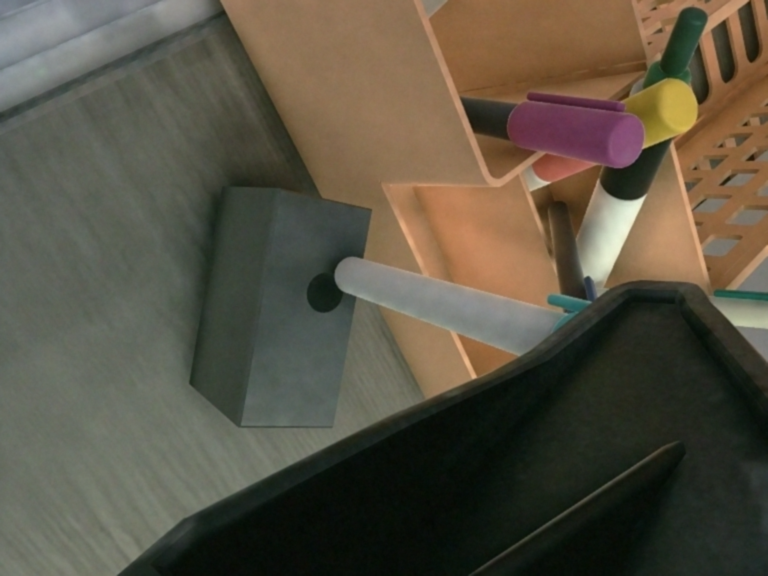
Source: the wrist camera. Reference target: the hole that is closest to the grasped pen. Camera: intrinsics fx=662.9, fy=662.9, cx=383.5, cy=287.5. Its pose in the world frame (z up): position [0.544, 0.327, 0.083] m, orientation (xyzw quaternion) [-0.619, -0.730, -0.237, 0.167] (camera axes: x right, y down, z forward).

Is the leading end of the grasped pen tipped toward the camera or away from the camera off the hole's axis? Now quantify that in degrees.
0 degrees
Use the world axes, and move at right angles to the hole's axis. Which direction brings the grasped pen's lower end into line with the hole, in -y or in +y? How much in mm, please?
-y, 5.0 mm
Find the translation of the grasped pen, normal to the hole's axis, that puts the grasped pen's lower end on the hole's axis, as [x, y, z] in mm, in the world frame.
[6.2, -5.0, 0.0]
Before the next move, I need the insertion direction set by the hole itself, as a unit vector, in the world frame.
[0.00, 0.00, -1.00]
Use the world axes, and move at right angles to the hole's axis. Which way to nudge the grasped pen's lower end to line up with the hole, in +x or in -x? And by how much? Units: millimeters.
+x, 6.2 mm
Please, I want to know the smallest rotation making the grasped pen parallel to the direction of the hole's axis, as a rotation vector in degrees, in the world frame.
[-1, -2, 0]
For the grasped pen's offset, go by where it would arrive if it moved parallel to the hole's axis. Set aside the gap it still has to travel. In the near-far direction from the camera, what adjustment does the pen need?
Move it nearer the camera.
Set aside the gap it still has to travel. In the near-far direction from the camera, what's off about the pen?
It's too far from the camera.
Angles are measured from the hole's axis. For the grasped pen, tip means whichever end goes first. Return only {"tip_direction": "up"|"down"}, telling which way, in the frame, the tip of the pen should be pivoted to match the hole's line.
{"tip_direction": "down"}
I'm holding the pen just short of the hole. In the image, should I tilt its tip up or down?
Down
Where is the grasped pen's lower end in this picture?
[348, 274]
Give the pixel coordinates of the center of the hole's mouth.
[325, 292]
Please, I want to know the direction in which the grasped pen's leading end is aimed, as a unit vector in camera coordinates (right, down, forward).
[-0.52, -0.17, 0.84]
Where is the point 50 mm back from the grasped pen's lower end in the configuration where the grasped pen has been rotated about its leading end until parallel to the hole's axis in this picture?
[464, 302]
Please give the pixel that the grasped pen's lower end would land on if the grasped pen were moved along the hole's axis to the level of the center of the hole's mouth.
[344, 273]
